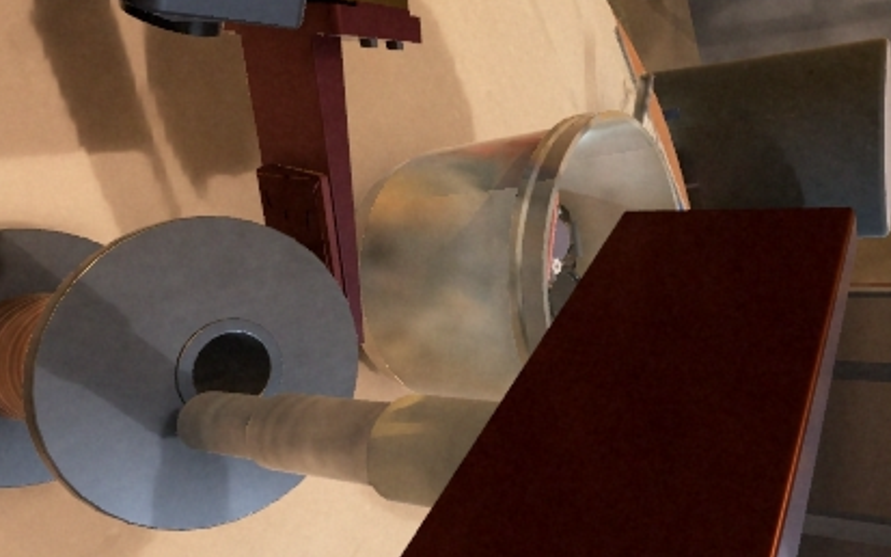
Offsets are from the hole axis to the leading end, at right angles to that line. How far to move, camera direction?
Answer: 4.8 mm away from the camera.
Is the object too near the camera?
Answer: Yes
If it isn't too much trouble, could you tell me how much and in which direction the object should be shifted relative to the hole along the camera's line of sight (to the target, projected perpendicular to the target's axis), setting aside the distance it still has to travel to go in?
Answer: 4.8 mm away from the camera
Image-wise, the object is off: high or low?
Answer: Low
